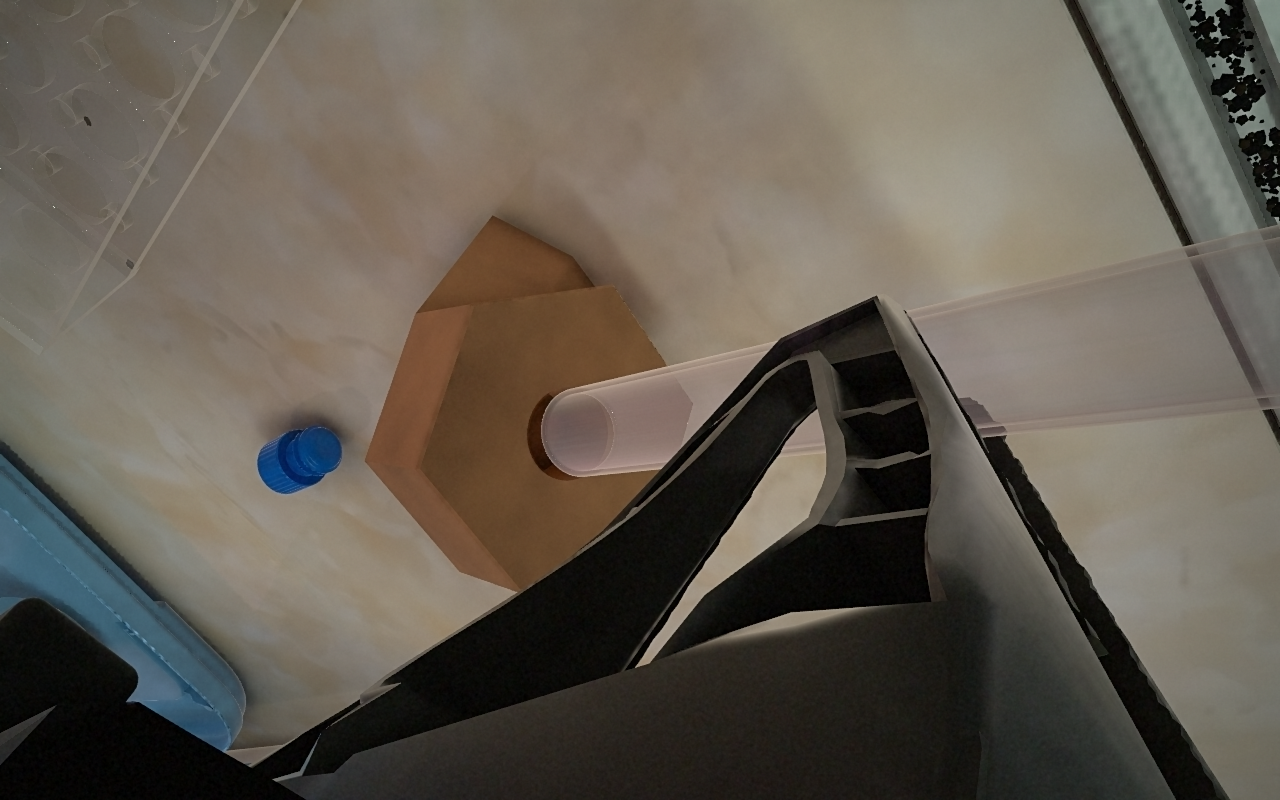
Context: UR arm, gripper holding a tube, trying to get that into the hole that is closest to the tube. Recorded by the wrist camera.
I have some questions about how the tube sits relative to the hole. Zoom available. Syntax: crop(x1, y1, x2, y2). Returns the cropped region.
crop(470, 340, 750, 620)
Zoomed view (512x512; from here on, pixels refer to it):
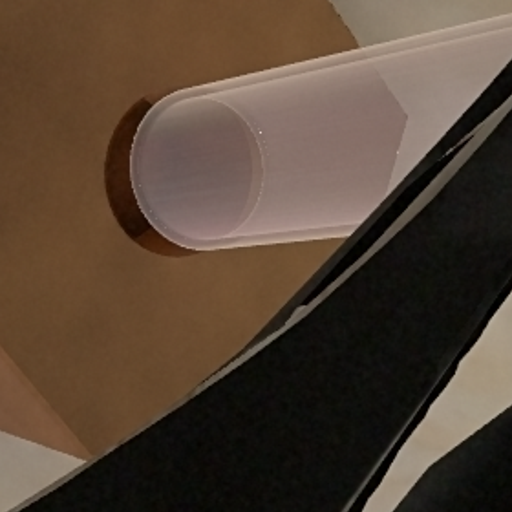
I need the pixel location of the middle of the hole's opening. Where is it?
(180, 171)
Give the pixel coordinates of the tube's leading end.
(201, 168)
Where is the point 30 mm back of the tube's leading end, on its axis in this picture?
(389, 137)
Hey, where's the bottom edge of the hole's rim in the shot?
(174, 257)
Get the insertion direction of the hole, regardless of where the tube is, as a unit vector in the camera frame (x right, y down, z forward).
[-0.57, -0.01, 0.82]
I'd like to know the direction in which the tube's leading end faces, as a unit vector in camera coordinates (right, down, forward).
[-0.55, 0.11, 0.83]
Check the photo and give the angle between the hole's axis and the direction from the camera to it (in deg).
31 degrees
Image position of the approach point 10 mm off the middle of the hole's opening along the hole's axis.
(237, 175)
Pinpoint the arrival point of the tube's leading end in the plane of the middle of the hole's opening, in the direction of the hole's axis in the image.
(185, 167)
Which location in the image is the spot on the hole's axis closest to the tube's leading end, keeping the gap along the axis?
(195, 172)
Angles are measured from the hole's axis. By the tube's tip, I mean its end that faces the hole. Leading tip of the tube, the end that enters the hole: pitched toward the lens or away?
Away
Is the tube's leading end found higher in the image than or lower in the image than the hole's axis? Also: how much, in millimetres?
Higher, 0.4 mm
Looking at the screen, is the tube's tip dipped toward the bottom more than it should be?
Yes
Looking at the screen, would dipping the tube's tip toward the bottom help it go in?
No
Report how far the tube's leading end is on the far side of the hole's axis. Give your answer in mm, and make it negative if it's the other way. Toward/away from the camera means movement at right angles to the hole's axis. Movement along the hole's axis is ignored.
0.6
